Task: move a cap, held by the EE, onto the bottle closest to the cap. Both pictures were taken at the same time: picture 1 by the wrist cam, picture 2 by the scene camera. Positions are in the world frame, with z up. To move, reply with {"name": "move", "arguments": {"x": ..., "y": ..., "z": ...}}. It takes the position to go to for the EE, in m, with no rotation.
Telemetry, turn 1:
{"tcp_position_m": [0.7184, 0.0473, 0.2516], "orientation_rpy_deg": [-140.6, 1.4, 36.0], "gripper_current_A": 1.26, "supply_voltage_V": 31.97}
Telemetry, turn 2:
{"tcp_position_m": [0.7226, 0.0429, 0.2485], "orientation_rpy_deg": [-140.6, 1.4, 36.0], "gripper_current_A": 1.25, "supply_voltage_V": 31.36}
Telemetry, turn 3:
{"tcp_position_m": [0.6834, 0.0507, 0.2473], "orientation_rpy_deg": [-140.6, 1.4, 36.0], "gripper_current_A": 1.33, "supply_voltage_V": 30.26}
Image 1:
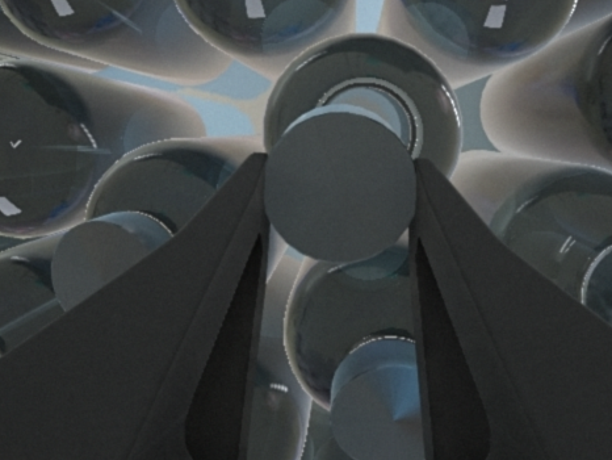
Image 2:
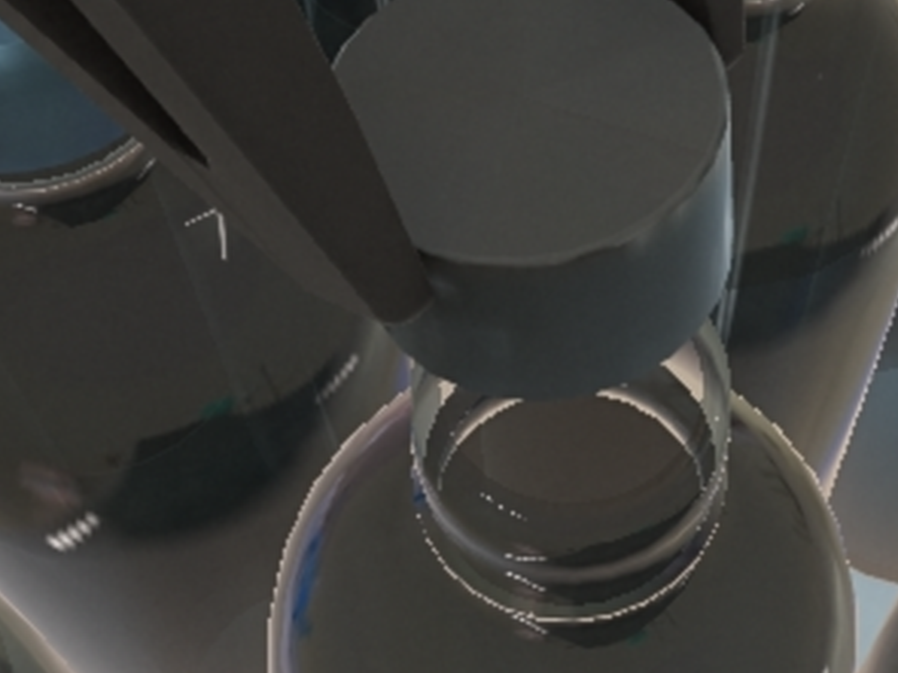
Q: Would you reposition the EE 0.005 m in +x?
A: {"name": "move", "arguments": {"x": 0.6884, "y": 0.0507, "z": 0.2473}}
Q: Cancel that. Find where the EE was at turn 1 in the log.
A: [0.7184, 0.0473, 0.2516]
